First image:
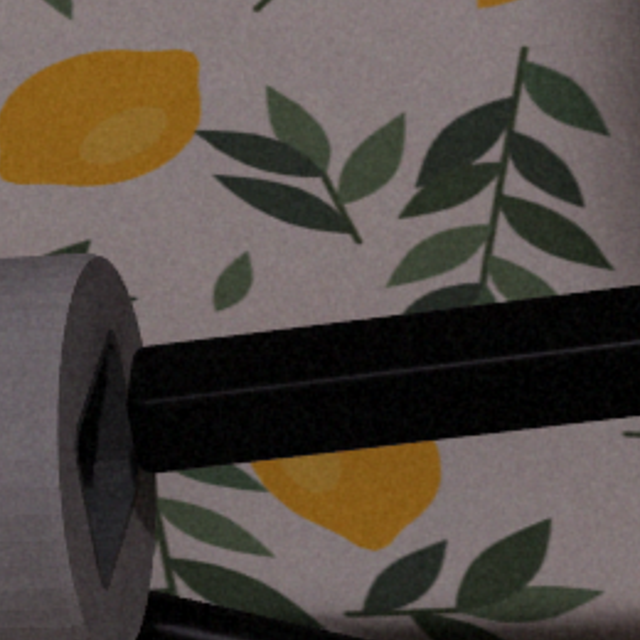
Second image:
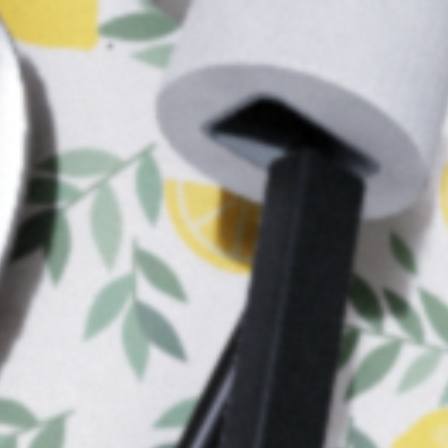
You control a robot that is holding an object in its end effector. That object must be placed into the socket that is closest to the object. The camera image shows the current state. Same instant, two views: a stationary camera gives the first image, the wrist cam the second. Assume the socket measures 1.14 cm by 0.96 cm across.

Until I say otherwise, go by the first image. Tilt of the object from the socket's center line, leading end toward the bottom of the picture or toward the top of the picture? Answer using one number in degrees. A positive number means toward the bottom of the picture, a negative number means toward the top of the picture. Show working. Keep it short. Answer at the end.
Leading end at [134, 411]
20 mm back along its center line: [491, 368]
If it were straight, that would be at [488, 395]
The difference has a component of 27.0 px toward the top of the picture
At about 18.11 px/mm, that's 27.0 / 18.11 = 1.5 mm
Its back end leans asin(1.5 / 20) = 4° that way, so its leading end points toward the bottom of the picture
Answer: 4

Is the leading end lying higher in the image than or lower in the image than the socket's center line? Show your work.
Leading end at [134, 411], socket at [108, 458]
Gap along the axis ≈ 1.3 mm
Pushed straight in, it lands at [110, 412]
Its miss has a component of 46.2 px toward the top of the picture
Scale that way ≈ 17.78 px/mm
Offset = 46.2 / 17.78 = 2.6 mm
Answer: higher

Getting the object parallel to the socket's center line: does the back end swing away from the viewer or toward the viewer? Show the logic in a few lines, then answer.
If it were straight, the object would be seen about 76° from end-on
It's seen about 83° from end-on
Its back end leans 83 - 76 = 7° away from the viewer, so its leading end points toward the viewer
Answer: toward
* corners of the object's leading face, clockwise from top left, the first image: [130, 342], [145, 422], [138, 481], [122, 399]
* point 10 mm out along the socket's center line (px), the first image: [284, 451]
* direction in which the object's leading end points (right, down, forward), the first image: [-0.97, 0.11, 0.23]
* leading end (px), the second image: [318, 167]
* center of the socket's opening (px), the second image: [289, 147]
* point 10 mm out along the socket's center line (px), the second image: [259, 242]
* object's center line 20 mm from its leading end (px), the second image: [283, 383]
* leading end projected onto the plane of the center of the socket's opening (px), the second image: [322, 155]

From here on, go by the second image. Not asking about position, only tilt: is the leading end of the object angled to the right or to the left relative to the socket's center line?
left
